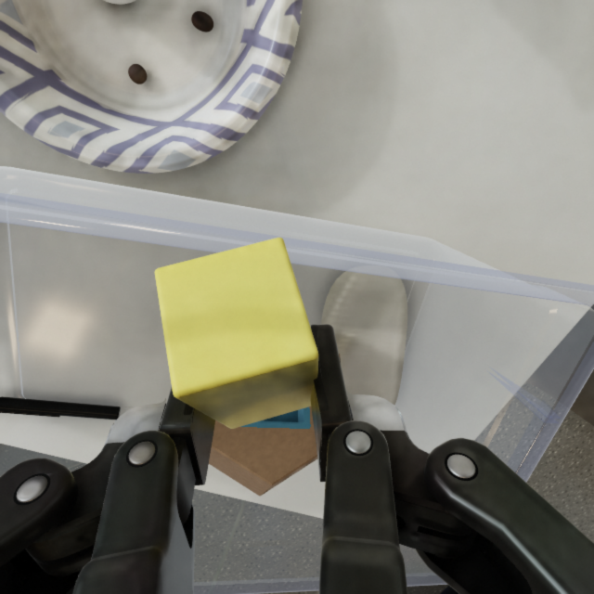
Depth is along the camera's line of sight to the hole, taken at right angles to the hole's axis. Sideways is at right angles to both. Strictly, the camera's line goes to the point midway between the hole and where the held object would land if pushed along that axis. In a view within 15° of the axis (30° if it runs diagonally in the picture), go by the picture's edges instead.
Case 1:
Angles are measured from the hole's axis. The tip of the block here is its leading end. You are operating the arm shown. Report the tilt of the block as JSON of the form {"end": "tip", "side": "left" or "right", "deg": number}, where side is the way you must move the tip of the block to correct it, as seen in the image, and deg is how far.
{"end": "tip", "side": "left", "deg": 10}

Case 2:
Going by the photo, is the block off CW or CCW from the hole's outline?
It's off 14° CCW.

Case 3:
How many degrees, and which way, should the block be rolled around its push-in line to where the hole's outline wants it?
14° clockwise.

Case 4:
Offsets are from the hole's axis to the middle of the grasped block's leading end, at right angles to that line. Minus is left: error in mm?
-6 mm

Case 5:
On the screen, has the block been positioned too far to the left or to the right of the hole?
It has been positioned too far to the left.

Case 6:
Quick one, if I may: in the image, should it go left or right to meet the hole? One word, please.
right

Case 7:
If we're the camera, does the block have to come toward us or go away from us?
away from us

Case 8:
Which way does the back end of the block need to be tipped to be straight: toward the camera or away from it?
The back end needs to be tipped away from the camera.

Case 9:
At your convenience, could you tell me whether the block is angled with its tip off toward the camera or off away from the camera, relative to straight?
Away

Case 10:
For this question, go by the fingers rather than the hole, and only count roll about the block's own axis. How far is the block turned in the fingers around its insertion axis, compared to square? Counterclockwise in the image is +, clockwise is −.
13°

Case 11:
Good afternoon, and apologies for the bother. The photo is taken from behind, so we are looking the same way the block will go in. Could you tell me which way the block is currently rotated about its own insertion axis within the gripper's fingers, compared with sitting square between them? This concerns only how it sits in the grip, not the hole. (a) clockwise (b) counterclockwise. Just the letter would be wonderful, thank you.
b
